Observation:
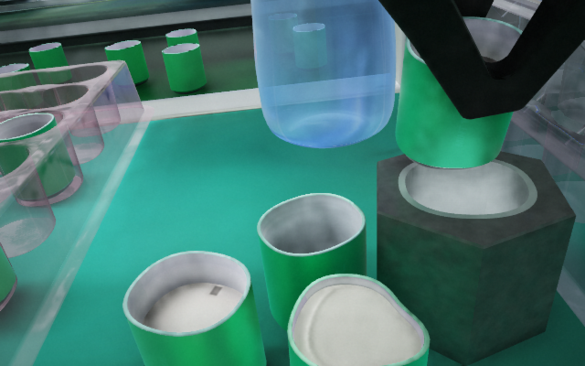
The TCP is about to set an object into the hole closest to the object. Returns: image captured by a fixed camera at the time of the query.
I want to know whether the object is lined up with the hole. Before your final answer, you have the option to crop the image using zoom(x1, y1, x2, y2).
zoom(340, 40, 570, 270)
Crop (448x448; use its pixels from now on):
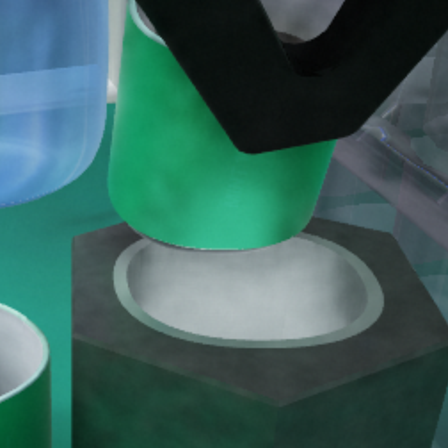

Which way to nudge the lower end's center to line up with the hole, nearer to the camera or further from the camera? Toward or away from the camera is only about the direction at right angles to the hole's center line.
Nearer

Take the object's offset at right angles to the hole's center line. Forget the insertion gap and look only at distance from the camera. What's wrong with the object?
Too far from the camera.

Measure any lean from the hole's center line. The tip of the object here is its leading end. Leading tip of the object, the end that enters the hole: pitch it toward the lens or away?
Toward the lens

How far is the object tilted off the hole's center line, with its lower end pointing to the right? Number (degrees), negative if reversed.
-6
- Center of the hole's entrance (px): (241, 280)
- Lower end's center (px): (203, 209)
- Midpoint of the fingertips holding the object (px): (253, 60)
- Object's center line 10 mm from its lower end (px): (214, 158)
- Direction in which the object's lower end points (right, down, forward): [0.07, 0.71, 0.70]
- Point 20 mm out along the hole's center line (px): (256, 151)
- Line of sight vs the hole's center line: 59°
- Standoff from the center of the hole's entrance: 0.29 cm
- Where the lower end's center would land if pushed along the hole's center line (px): (201, 225)
